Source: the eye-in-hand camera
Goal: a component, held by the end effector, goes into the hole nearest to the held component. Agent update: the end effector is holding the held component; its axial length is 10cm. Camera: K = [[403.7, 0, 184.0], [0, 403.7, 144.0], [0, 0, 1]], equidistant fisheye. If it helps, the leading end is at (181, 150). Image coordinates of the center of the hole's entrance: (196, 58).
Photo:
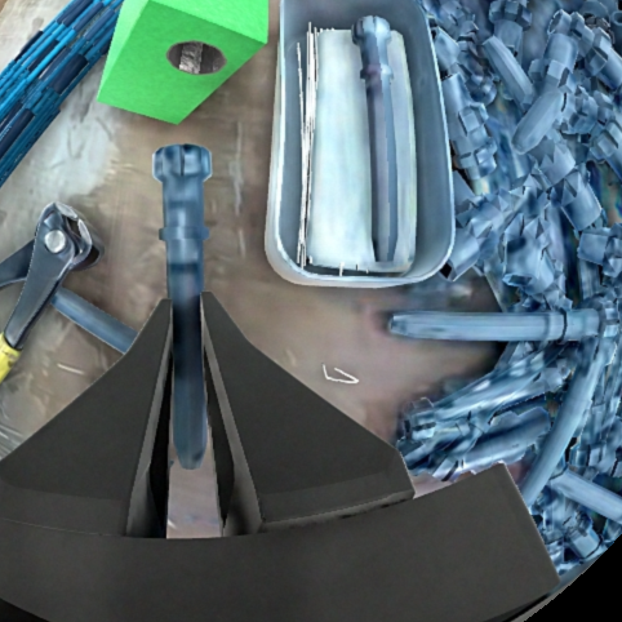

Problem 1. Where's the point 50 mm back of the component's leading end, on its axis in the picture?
(186, 316)

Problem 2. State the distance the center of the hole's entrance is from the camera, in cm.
13.4 cm

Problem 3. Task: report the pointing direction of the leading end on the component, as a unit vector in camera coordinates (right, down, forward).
[-0.03, -0.96, 0.28]

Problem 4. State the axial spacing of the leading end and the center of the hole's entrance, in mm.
31 mm

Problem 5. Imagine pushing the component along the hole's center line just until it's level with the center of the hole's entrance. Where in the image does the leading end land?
(193, 65)

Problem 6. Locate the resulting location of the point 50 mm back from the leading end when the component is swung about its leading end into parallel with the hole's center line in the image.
(157, 316)

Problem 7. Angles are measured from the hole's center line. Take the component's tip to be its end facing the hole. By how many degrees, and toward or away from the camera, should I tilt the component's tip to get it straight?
5 degrees, away from the camera.

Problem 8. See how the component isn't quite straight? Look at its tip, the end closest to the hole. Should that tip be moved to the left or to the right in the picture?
Right

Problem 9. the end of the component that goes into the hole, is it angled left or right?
left

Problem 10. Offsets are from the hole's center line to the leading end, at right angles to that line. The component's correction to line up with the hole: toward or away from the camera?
Toward

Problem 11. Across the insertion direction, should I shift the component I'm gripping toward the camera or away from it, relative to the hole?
I should shift it toward the camera.
